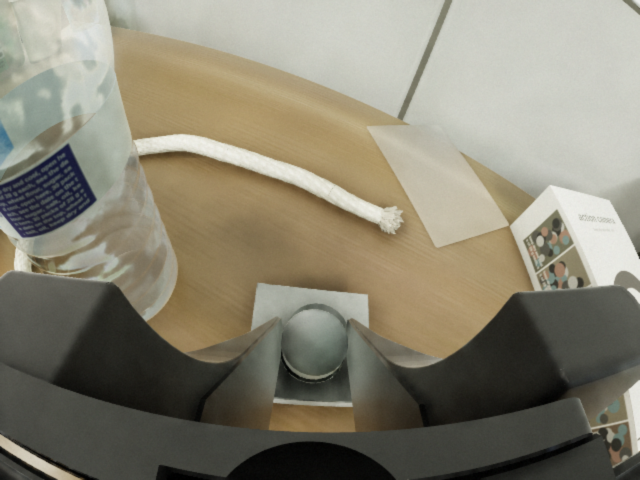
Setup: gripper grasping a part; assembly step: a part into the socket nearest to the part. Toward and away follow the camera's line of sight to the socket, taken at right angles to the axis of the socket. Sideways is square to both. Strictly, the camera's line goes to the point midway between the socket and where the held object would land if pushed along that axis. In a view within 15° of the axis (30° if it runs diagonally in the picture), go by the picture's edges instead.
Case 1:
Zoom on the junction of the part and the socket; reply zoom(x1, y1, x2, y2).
zoom(230, 270, 380, 420)
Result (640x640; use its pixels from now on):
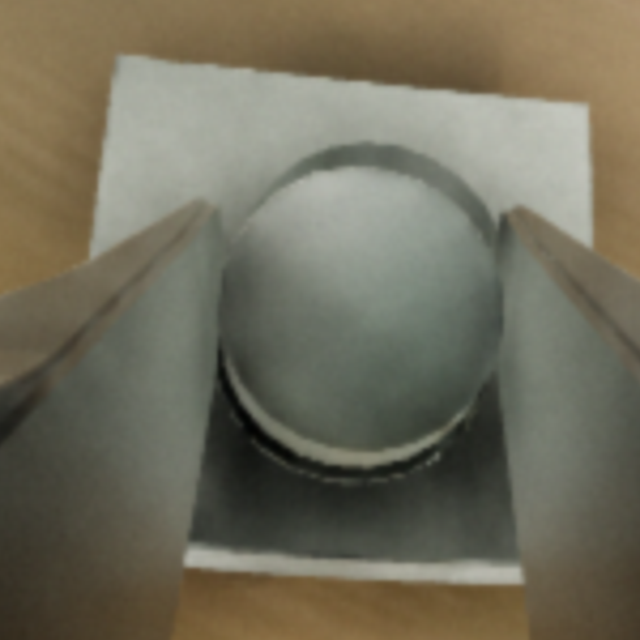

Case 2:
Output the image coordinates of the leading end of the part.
(352,340)

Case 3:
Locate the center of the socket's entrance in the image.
(375,276)

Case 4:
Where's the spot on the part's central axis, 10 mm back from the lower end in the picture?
(361,314)

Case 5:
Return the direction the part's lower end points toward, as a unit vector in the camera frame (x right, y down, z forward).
[-0.12, 0.57, 0.82]

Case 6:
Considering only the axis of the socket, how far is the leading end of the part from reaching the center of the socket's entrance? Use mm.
2.2 mm

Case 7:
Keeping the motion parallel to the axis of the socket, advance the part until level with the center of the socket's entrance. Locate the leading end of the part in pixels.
(349,345)

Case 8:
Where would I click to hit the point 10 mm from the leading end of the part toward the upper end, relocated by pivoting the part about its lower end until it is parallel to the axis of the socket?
(367,317)

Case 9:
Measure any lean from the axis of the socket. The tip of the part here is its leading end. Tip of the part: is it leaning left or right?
Right.

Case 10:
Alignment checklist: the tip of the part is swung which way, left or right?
right

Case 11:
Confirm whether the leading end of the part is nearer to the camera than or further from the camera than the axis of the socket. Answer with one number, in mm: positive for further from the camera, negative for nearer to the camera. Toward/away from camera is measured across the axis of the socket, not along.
-8.3

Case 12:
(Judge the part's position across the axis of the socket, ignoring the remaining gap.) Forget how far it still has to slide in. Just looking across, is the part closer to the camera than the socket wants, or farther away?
closer
